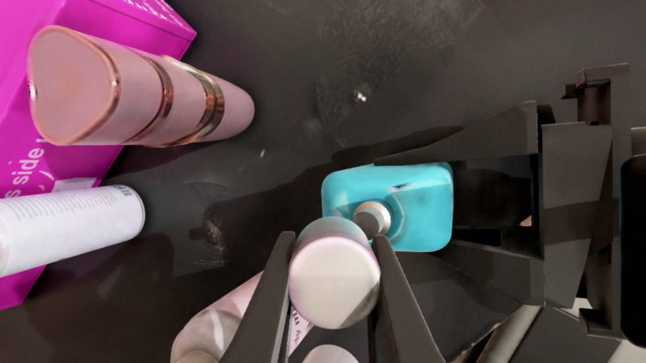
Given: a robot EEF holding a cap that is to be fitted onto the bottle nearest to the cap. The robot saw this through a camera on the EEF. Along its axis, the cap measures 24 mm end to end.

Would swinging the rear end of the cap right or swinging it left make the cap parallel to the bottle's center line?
left
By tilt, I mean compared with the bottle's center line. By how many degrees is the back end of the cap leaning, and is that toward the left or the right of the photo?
18°, toward the right.
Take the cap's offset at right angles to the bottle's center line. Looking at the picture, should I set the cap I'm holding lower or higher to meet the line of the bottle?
higher
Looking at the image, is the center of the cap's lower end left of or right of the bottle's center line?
left
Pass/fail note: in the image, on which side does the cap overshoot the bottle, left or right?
Left
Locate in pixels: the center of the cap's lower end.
(332, 253)
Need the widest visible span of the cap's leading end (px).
76
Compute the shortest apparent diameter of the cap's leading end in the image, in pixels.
74
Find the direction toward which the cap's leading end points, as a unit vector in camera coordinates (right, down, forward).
[0.01, -0.09, 1.00]
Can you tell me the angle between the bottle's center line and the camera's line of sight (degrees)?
17
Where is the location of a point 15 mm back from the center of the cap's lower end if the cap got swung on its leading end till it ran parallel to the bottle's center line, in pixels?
(313, 270)
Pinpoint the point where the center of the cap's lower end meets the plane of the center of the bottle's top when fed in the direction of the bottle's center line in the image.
(355, 233)
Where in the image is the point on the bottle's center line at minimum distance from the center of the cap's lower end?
(343, 245)
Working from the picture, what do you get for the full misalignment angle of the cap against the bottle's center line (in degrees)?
18
